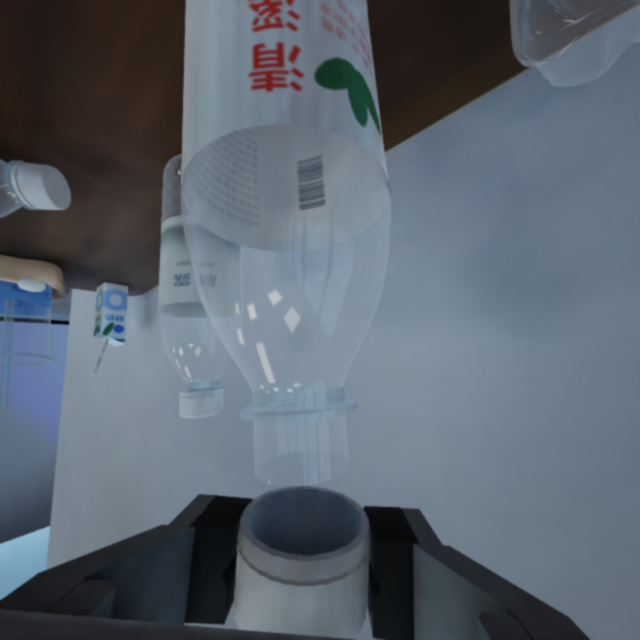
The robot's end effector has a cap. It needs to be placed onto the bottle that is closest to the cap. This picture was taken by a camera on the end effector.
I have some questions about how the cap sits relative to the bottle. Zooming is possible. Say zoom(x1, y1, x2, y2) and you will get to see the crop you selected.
zoom(170, 320, 490, 640)
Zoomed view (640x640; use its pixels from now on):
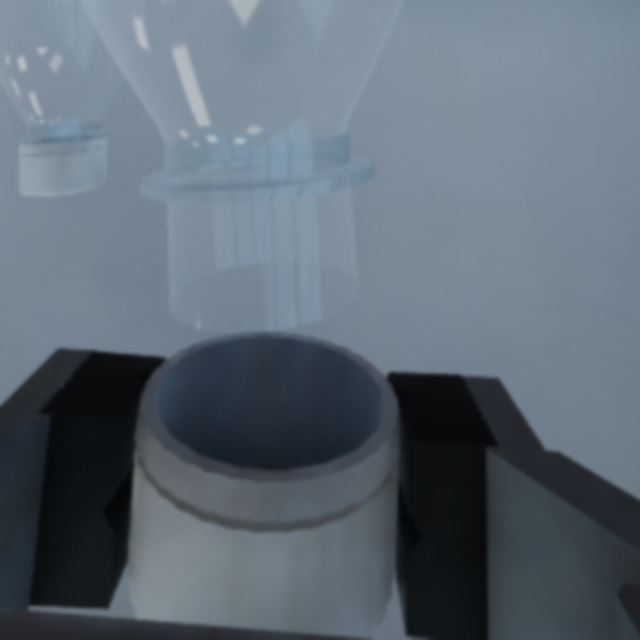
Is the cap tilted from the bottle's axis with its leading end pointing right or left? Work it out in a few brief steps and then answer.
Leading end at (271, 389)
10 mm back along its center line: (266, 481)
If it were straight, that would be at (275, 482)
The difference has a component of 9.7 px left
At about 8.46 px/mm, that's 9.7 / 8.46 = 1.1 mm
Its rear end leans asin(1.1 / 10) = 6° that way, so its leading end points right
So: right
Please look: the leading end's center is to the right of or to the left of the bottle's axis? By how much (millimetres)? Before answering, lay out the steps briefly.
Leading end at (271, 389), bottle at (260, 183)
Gap along the axis ≈ 23.0 mm
Pushed straight on, it lands at (260, 193)
Its miss has a component of 0.3 px right
Scale that way ≈ 7.34 px/mm
Offset = 0.3 / 7.34 = 0.0 mm
So: 0.0 mm
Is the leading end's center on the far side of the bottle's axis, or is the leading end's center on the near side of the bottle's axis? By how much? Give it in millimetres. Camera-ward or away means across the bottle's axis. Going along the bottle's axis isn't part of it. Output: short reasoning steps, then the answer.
Leading end at (271, 389), bottle at (260, 183)
Gap along the axis ≈ 23.0 mm
Pushed straight on, it lands at (260, 193)
Its miss has a component of 9.9 px to the near side
Scale that way ≈ 1.27 px/mm
Offset = 9.9 / 1.27 = 7.8 mm
So: near side, 7.8 mm
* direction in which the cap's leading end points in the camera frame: [0.05, -0.99, 0.16]
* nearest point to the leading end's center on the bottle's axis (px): (269, 358)
